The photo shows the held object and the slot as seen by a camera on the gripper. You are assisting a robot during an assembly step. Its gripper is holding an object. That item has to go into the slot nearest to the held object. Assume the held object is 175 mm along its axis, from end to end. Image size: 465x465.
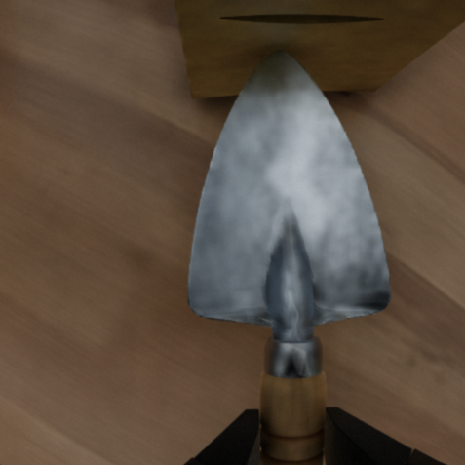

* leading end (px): x=279, y=49
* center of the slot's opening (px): x=303, y=19
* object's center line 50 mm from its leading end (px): x=288, y=226
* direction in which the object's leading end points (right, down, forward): [-0.03, -0.99, -0.15]
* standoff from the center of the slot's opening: 1.3 mm
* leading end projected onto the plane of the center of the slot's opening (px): x=279, y=46
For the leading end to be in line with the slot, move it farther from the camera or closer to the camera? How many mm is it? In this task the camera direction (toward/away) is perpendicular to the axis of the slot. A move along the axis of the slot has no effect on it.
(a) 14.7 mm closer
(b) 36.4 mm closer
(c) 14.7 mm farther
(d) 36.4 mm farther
a
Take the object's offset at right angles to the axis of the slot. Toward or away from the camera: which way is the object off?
Away from the camera
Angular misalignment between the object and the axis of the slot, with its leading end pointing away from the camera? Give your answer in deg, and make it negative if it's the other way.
7
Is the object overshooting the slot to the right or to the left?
left
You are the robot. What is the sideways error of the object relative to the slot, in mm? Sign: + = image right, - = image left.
-7.2 mm
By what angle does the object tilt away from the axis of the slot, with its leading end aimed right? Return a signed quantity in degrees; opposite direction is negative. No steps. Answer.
4
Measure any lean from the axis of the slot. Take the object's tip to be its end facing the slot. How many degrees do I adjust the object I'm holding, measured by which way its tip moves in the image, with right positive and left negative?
-4°
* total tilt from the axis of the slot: 8 degrees
